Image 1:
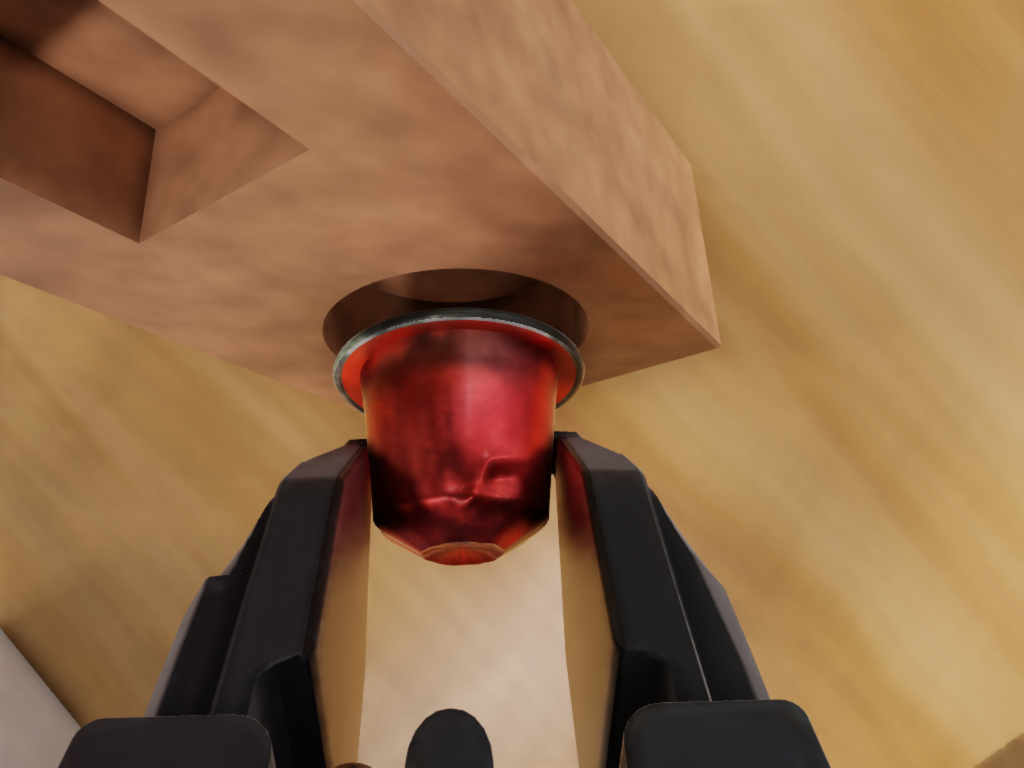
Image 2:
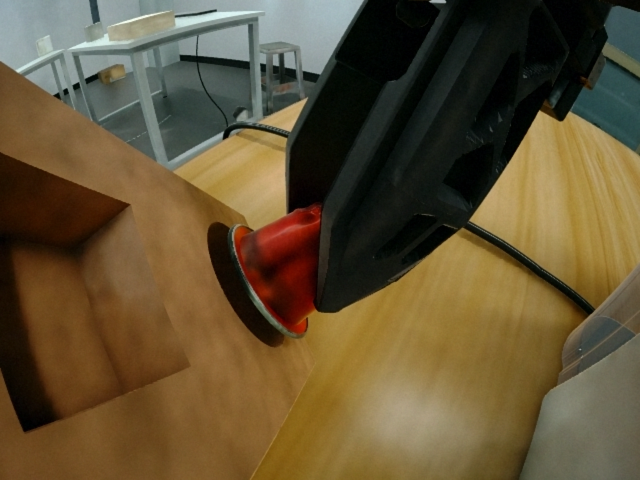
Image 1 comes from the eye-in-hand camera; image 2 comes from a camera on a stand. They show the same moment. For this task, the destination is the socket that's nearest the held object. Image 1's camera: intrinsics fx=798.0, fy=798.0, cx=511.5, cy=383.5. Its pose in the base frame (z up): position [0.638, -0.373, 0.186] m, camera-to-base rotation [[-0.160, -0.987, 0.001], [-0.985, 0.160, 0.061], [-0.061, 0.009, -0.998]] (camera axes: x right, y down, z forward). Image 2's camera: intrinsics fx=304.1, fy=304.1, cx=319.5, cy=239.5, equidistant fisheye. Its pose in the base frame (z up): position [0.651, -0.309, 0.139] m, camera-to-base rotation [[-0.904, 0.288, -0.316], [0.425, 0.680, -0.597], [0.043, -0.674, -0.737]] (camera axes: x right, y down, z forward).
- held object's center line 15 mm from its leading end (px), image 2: (312, 253)
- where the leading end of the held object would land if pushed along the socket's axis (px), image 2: (255, 288)
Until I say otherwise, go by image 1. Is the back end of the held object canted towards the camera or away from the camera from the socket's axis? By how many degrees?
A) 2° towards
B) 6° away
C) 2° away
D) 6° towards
D
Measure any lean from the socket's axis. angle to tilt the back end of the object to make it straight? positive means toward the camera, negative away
-6°
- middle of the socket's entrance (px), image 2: (249, 283)
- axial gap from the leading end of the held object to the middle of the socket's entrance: 4.6 mm
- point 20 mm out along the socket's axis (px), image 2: (312, 249)
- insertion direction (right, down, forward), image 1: [-0.05, -0.92, 0.38]
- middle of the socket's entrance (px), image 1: (457, 336)
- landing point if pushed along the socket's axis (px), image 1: (459, 346)
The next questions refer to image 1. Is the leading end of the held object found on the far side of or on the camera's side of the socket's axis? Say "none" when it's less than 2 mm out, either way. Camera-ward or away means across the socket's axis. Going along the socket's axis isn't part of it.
far side
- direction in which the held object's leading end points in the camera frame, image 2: [-0.84, 0.53, 0.11]
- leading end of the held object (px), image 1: (459, 373)
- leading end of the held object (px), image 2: (268, 281)
